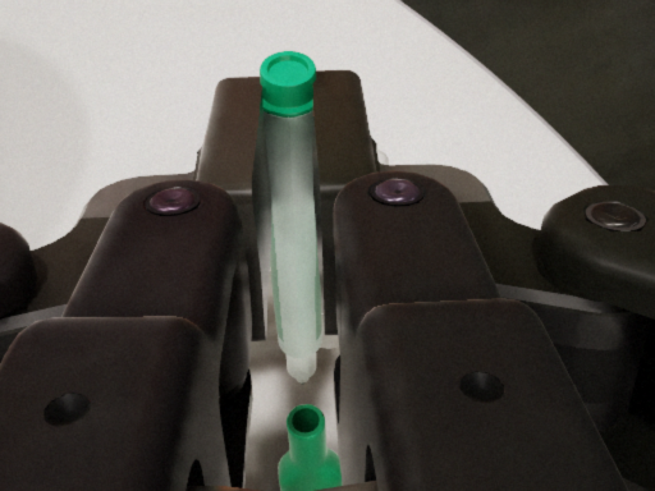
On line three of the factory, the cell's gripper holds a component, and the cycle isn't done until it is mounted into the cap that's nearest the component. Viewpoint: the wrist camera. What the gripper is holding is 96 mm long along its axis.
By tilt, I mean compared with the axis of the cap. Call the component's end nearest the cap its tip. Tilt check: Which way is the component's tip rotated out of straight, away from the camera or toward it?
The tip is rotated 5.7° away from the camera.
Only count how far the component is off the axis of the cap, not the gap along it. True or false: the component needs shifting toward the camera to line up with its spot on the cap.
True
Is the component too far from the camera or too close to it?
Too far from the camera, by 1.7 mm.
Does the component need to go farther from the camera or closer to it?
Closer to the camera, by 1.7 mm.
